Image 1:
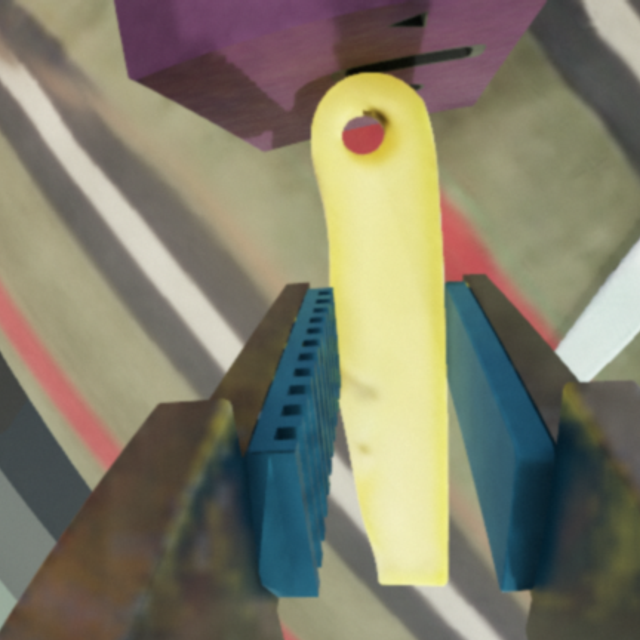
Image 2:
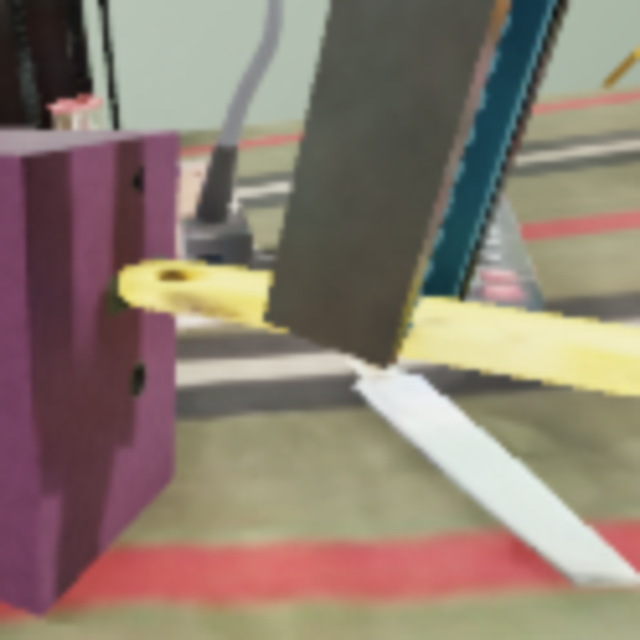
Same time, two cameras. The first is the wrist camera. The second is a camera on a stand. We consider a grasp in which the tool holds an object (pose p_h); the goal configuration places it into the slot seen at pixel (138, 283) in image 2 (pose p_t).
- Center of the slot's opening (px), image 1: (408, 61)
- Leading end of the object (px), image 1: (366, 74)
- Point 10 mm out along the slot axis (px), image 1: (423, 118)
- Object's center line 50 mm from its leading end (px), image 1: (395, 384)
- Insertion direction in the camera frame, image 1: [-0.22, -0.92, -0.32]
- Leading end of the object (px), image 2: (128, 277)
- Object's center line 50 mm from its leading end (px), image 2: (437, 327)
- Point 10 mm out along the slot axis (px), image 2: (189, 290)
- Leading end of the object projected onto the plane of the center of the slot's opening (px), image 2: (120, 276)
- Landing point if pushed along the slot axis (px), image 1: (363, 65)
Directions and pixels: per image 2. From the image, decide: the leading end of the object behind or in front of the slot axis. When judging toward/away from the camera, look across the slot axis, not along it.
In front
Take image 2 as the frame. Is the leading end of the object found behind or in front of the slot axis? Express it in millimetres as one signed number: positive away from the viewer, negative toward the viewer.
-8
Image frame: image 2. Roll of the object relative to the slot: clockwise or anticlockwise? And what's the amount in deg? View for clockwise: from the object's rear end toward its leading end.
Anticlockwise, 0.3°
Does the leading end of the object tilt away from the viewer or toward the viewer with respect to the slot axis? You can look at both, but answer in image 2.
Away
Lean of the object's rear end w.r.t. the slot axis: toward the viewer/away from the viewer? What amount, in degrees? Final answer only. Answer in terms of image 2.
Toward, 7.3°
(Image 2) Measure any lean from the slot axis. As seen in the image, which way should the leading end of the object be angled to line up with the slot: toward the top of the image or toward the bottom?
bottom
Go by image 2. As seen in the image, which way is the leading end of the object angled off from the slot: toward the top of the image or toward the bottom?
top
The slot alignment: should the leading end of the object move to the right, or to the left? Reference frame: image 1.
Right
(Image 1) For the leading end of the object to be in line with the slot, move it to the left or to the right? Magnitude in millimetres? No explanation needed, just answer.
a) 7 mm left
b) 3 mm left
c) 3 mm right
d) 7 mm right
d
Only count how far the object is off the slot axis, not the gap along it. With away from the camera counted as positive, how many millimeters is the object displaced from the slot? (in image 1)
-3 mm
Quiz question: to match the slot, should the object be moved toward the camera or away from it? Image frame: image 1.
Away from it
